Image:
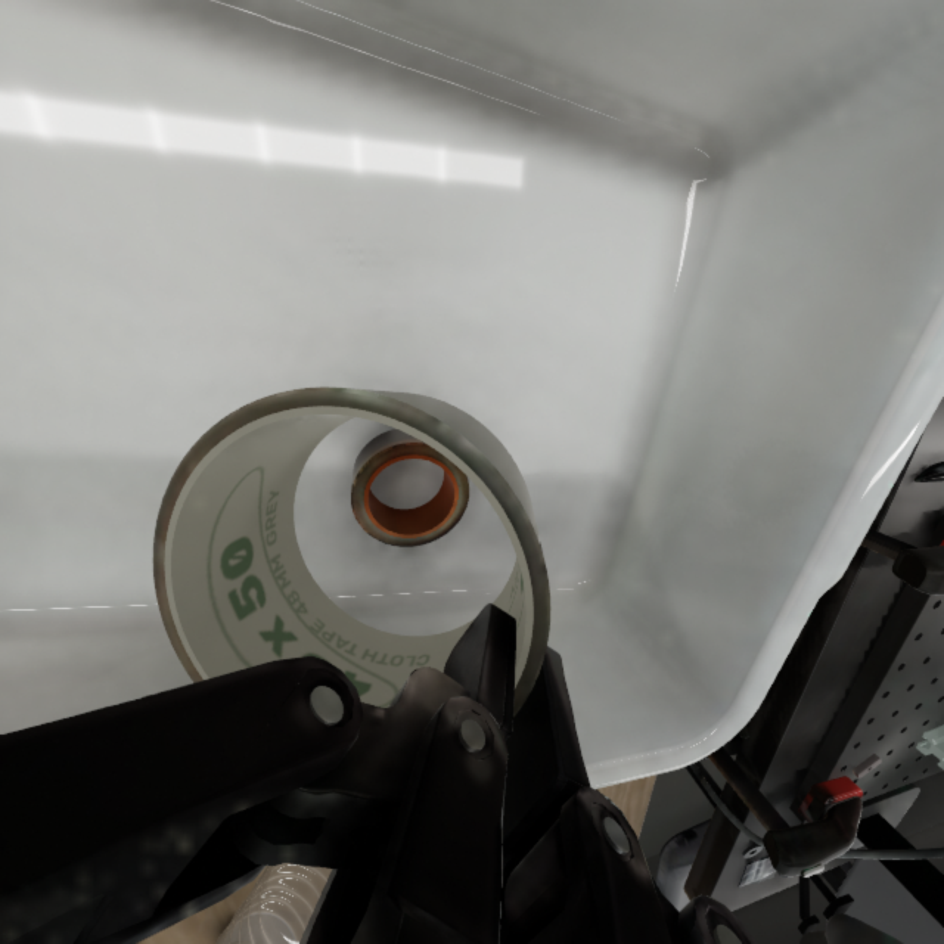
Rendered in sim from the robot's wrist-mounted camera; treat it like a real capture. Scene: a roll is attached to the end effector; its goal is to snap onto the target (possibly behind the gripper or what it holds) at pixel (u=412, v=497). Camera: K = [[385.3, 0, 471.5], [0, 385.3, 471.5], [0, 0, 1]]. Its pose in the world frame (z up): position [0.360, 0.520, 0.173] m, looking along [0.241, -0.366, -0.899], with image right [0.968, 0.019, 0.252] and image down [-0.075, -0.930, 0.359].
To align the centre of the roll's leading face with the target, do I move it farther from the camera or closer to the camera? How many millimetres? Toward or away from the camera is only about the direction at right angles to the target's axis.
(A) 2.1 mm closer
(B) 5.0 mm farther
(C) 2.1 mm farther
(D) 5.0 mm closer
B
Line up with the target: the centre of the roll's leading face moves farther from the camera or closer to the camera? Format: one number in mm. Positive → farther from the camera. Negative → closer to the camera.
+5.0
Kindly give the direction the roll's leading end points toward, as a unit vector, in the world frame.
[0.34, -0.19, -0.92]
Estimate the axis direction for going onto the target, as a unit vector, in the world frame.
[0.00, 0.00, -1.00]
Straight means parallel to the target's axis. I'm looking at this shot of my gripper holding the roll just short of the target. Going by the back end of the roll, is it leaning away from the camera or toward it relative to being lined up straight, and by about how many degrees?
Toward the camera, 15°
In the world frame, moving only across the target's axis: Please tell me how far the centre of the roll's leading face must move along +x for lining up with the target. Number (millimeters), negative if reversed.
+6.3
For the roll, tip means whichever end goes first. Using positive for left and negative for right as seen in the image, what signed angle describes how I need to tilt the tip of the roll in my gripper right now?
18°
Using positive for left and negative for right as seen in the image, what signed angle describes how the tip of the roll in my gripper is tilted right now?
-18°
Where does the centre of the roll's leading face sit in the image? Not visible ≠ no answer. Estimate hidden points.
(403, 528)
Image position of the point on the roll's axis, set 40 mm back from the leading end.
(356, 586)
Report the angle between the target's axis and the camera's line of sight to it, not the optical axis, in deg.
26°
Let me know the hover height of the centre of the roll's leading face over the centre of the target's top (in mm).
31.5 mm
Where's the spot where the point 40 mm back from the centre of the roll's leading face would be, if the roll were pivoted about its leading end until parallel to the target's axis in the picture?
(419, 612)
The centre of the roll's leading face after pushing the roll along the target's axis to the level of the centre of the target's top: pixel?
(396, 490)
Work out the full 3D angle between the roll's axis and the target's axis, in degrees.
23°
